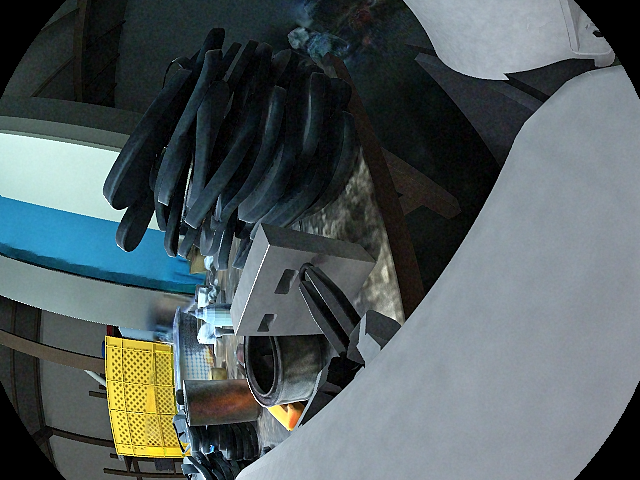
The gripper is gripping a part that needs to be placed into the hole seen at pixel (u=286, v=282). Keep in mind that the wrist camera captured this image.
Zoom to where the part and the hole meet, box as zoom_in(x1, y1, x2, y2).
zoom_in(210, 200, 390, 380)
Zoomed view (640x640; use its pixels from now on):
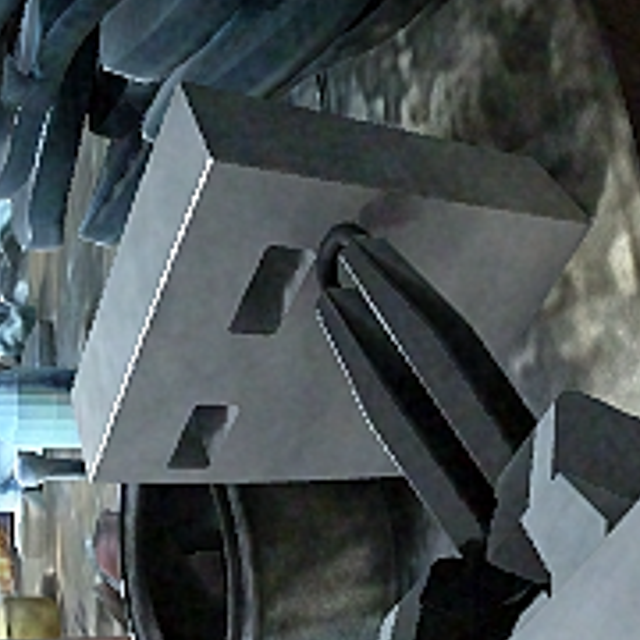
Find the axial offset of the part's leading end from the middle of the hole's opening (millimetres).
2 mm
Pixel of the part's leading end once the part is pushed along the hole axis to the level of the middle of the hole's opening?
(323, 232)
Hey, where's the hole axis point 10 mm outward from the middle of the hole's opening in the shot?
(288, 330)
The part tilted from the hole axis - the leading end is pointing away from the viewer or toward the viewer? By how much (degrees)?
Toward, 2°
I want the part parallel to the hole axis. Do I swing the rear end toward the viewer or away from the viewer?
Toward
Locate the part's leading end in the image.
(326, 238)
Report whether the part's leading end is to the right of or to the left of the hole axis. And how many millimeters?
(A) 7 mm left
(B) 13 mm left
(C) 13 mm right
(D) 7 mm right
C
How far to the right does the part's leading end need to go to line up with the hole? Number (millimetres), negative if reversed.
-13
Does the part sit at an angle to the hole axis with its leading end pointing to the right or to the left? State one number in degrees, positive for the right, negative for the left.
-3
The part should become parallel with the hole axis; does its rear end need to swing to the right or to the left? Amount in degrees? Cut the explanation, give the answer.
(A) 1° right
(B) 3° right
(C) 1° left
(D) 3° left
D
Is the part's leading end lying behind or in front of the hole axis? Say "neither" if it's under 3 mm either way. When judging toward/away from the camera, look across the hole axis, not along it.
In front
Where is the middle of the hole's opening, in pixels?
(271, 292)
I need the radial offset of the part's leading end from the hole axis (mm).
15 mm
